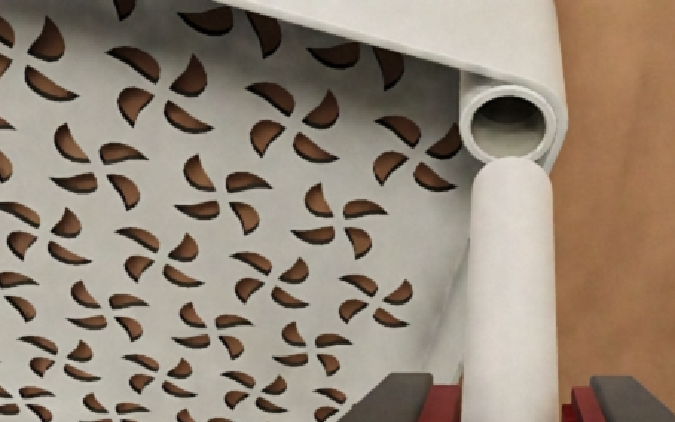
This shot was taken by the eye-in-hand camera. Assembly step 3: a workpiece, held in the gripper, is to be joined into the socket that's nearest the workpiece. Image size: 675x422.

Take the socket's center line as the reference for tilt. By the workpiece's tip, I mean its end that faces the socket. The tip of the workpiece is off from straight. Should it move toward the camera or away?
toward
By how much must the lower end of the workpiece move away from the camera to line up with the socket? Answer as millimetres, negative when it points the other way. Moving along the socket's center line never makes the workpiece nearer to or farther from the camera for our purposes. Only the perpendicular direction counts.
6
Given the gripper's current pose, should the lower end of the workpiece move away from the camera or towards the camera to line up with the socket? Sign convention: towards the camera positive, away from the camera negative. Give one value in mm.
-6
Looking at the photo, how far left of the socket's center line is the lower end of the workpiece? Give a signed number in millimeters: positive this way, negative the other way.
0
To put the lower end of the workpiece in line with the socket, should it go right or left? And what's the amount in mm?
0 mm
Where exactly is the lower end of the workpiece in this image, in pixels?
(512, 192)
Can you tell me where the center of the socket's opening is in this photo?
(508, 130)
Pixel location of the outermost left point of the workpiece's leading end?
(471, 192)
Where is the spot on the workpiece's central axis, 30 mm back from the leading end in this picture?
(510, 326)
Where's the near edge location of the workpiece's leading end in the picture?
(511, 155)
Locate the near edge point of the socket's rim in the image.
(507, 97)
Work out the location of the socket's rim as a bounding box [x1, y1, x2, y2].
[471, 97, 545, 160]
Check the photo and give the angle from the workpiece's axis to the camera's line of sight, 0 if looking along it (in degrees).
34 degrees
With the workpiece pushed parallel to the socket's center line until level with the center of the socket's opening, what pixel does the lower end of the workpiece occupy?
(510, 99)
